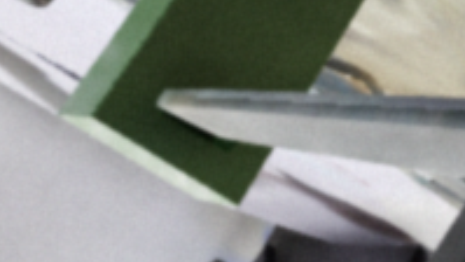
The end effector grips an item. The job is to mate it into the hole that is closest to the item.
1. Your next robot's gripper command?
Tilt the item's tail end 5.8 deg farther from the camera, pivoting on its leading end. Turn it 4.6 deg clockwise, as seen from its tail end. Move the item 1.7 mm down in the image and 4.3 mm farther from the camera. Then push it straight in.
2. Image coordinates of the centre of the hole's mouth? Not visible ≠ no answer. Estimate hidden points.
[202, 122]
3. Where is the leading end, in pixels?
[195, 113]
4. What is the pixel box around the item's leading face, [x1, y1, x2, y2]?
[154, 87, 234, 140]
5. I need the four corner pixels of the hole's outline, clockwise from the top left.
[174, 88], [243, 132], [229, 155], [159, 110]
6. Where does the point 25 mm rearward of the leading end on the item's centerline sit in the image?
[223, 117]
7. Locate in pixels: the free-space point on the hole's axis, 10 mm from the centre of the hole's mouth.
[217, 123]
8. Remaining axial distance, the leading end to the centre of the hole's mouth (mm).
6.6 mm
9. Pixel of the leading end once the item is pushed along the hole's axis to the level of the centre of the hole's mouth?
[185, 113]
